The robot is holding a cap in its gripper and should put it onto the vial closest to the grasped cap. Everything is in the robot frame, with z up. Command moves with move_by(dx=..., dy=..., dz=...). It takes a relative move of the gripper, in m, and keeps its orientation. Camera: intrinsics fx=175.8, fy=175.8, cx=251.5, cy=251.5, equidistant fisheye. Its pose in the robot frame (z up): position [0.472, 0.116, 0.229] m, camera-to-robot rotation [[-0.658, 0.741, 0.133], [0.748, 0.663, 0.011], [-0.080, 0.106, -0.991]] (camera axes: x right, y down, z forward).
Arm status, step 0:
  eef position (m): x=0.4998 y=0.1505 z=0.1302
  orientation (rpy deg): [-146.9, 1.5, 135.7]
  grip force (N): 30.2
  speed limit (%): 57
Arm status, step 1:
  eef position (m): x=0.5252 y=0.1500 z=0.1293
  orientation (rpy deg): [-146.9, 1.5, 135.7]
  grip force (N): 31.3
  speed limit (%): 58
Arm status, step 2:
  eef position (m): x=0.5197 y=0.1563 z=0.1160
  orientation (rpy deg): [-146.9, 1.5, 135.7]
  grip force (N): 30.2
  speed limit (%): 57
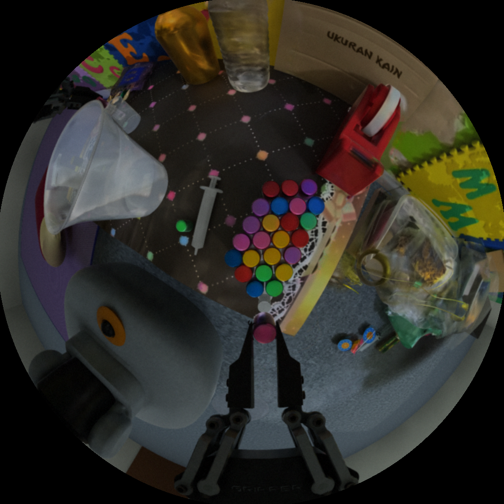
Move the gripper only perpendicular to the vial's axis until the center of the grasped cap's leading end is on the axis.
move_by(dx=-0.0013, dy=-0.0012, dz=0.0000)

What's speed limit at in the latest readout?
57%
